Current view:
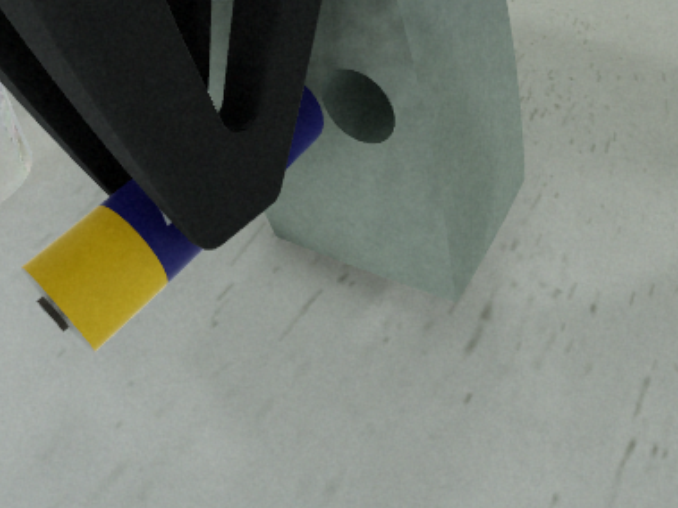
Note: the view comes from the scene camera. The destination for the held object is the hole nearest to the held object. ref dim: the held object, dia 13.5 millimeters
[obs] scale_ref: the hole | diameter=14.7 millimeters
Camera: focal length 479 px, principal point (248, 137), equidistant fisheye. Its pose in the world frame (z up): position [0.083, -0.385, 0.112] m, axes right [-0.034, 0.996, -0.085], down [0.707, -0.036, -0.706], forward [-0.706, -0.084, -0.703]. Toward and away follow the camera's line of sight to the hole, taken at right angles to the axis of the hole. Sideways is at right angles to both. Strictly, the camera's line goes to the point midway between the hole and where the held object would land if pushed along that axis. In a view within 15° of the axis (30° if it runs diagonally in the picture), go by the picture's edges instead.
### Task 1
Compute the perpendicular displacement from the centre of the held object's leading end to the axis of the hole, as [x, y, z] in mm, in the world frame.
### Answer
[5.7, 6.7, 0.0]
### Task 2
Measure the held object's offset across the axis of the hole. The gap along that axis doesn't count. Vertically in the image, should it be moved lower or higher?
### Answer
Lower
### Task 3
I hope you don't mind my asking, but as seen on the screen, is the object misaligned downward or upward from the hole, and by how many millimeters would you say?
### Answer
Upward, 7.4 mm
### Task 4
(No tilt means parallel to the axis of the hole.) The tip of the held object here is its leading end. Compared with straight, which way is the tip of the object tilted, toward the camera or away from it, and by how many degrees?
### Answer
Away from the camera, 6°
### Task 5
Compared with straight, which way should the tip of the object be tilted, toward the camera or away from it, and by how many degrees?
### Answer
Toward the camera, 6°
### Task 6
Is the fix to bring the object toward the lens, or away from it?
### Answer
Toward the lens, 4.8 mm.
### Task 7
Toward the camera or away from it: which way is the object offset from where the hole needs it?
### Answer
Away
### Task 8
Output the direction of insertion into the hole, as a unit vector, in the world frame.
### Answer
[-0.76, 0.65, 0.00]
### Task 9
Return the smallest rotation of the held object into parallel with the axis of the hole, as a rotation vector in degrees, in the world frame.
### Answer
[3, 3, -4]
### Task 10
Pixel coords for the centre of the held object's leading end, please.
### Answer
(290, 108)
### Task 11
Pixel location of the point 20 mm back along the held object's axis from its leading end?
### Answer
(210, 177)
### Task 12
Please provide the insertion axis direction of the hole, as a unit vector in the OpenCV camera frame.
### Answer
[0.67, -0.56, 0.49]
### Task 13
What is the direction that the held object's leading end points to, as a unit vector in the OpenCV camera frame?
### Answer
[0.62, -0.53, 0.57]
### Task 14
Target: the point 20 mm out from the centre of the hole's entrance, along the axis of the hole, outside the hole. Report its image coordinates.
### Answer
(281, 180)
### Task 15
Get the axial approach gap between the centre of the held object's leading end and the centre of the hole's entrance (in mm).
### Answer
6.9
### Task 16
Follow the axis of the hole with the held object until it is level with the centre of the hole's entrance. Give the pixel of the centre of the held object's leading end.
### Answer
(314, 87)
